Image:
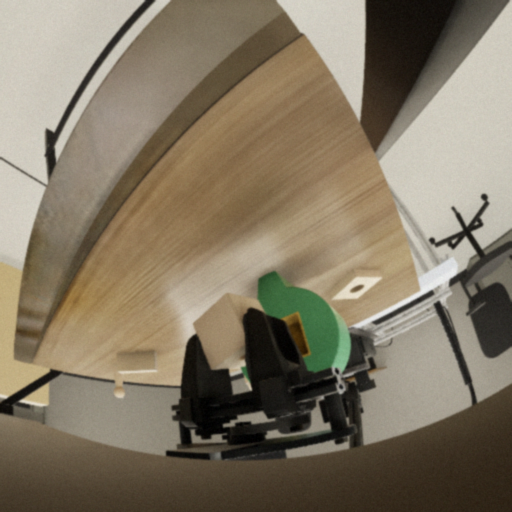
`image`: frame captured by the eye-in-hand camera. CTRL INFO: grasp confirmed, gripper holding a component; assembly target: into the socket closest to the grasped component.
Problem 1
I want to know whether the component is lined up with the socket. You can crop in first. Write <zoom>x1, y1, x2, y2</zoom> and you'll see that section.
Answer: <zoom>160, 240, 320, 400</zoom>
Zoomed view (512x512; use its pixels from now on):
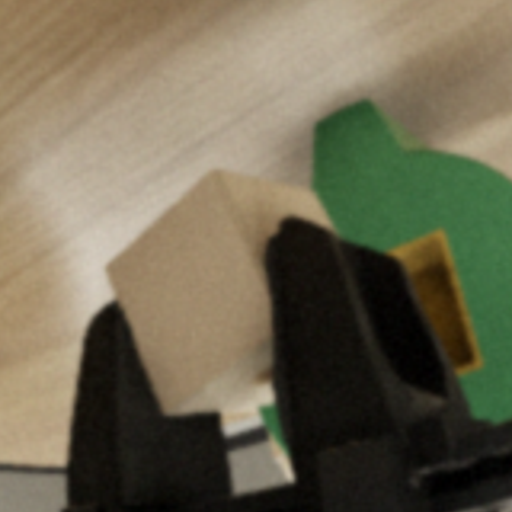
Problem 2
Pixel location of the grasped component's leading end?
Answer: (293, 300)
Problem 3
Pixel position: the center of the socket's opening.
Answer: (393, 322)
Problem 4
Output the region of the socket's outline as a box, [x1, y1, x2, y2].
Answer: [320, 236, 475, 405]
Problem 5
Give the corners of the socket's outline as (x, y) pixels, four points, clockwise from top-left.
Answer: (320, 284), (439, 236), (475, 363), (347, 405)
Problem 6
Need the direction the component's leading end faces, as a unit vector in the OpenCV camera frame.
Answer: [0.57, 0.26, 0.78]
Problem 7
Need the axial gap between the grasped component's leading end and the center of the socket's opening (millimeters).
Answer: 40.4
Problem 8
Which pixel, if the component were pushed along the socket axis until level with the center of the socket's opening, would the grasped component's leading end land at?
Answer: (386, 328)
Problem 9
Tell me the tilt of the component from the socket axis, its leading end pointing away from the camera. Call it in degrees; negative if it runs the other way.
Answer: -0.9
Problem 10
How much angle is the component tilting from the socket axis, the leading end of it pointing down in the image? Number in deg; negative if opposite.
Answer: -9.2
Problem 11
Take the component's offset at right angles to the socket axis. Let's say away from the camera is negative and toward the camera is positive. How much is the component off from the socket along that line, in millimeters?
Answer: -1.4 mm
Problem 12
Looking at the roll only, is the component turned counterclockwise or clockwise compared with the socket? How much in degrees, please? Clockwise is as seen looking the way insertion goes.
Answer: 13.4 degrees counterclockwise
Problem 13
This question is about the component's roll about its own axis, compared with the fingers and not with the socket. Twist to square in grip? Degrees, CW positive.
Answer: +13.6°
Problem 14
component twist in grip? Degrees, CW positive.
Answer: -13.6°
